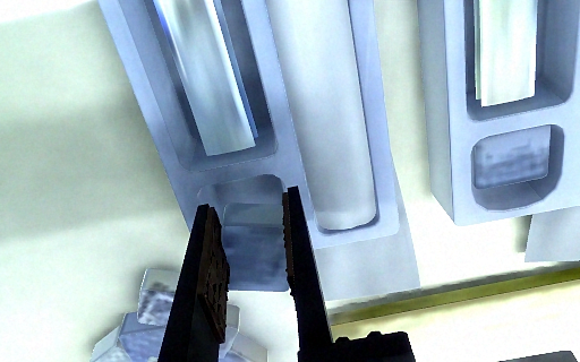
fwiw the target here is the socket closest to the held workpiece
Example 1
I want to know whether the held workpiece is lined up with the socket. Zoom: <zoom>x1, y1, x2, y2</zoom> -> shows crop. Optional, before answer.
<zoom>130, 90, 360, 320</zoom>
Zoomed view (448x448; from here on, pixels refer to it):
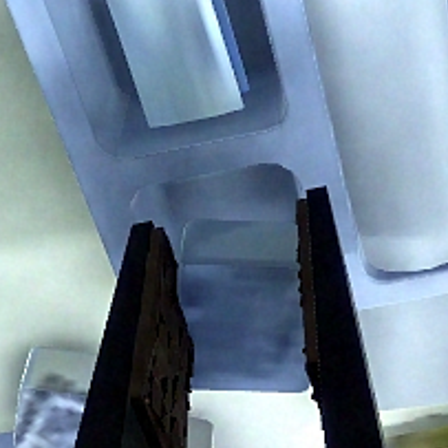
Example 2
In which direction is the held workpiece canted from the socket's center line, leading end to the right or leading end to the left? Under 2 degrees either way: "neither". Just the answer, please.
neither
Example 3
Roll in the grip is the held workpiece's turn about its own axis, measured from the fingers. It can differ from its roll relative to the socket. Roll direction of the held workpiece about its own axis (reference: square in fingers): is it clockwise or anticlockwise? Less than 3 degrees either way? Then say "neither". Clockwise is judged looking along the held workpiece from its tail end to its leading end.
Clockwise
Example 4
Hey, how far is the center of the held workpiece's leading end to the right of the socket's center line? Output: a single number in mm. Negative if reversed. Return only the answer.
5.2
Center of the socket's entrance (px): (227, 242)
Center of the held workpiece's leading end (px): (249, 281)
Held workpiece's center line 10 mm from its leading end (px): (248, 309)
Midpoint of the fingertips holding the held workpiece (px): (244, 259)
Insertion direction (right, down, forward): [-0.04, -0.54, 0.84]
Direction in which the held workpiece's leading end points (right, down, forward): [-0.03, -0.49, 0.87]
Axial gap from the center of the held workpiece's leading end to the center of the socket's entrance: 13.7 mm
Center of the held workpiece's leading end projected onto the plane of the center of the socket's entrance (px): (250, 242)
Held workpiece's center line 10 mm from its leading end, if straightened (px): (249, 311)
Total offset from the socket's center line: 5.2 mm
